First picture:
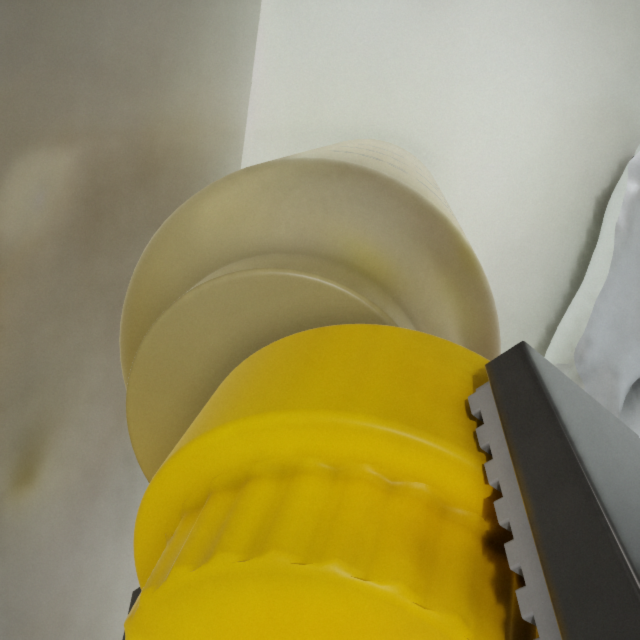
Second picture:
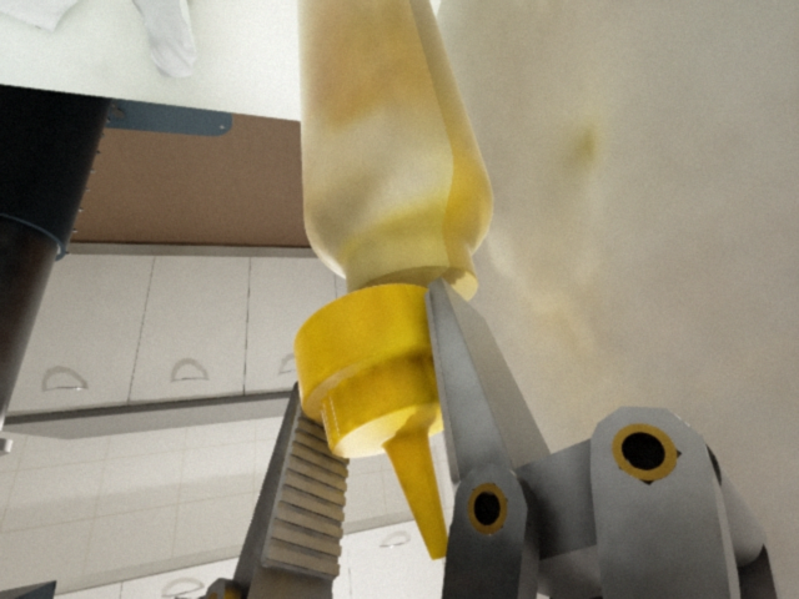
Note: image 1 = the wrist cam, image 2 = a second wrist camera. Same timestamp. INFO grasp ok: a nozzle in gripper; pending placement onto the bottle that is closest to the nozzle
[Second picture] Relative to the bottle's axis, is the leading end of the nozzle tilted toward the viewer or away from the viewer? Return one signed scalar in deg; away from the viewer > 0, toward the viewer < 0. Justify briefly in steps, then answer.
If it were straight, the nozzle would be seen about 71° from end-on
It's seen about 60° from end-on
Its rear end leans 71 - 60 = 11° toward the viewer, so its leading end points away from the viewer
Final answer: +11
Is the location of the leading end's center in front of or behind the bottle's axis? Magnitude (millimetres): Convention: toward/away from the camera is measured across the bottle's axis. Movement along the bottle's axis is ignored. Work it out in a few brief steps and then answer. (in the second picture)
The second picture: leading end at (373, 334), bottle at (413, 300)
The first picture: leading end at (380, 495), bottle at (276, 424)
Let g be the gap along the axis, d the offset away from the second picture's camera, and s the offset to the right in the second picture
s ≈ -16.1 mm
In the second picture it looks 9.3 mm out along the axis: 0.92 g + 0.4 d + 0.03 s = 9.3
In the first picture it looks 3.5 mm out along the axis: 0.43 g - 0.79 d + 0.44 s = 3.5
Solving: g = 13.3 mm, d = -6.2 mm
Final answer: 6.2 mm in front
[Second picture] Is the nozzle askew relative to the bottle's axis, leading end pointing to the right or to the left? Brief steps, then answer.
Leading end at (373, 334)
50 mm back along its center line: (421, 491)
If it were straight, that would be at (392, 498)
The difference has a component of 31.4 px to the right
At about 3.63 px/mm, that's 31.4 / 3.63 = 8.7 mm
Its rear end leans asin(8.7 / 50) = 10° that way, so its leading end points to the left
Final answer: Left
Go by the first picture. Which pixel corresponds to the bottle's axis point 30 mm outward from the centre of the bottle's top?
(232, 527)
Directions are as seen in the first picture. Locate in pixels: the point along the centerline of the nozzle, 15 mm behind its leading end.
(357, 577)
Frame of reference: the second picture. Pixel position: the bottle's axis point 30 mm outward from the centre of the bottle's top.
(427, 378)
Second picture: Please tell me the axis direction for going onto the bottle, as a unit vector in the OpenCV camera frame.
[-0.14, -0.90, 0.41]
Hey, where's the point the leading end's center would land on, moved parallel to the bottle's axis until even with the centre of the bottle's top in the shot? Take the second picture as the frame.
(369, 299)
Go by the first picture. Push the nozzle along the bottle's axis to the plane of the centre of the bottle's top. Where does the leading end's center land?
(382, 453)
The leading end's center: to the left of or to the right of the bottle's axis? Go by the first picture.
Right
